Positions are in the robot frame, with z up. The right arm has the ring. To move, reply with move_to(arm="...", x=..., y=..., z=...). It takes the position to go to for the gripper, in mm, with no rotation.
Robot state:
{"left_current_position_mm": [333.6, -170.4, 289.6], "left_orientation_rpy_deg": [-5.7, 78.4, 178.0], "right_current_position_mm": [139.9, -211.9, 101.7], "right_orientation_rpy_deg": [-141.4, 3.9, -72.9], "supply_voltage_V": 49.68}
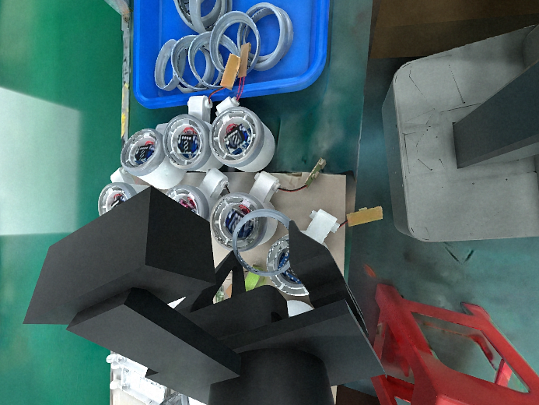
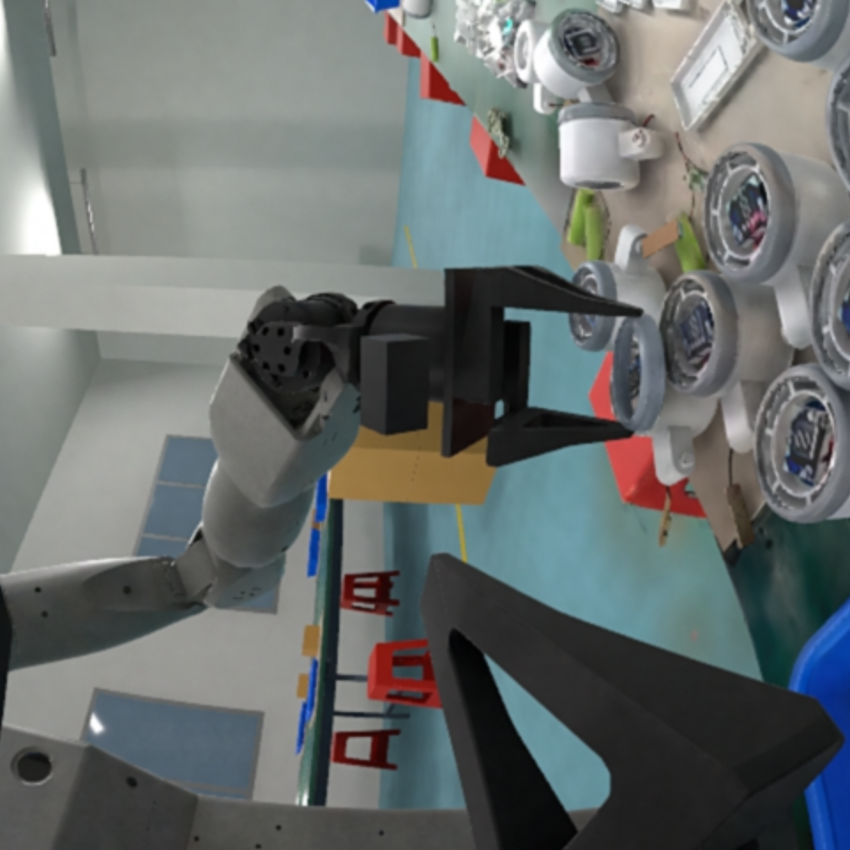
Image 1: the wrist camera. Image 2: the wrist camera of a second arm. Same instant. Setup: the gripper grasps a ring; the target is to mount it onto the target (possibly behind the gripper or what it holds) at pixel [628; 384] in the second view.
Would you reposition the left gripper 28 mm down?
move_to(arm="left", x=333.6, y=-170.4, z=261.6)
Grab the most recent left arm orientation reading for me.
[-5.7, 78.4, 178.0]
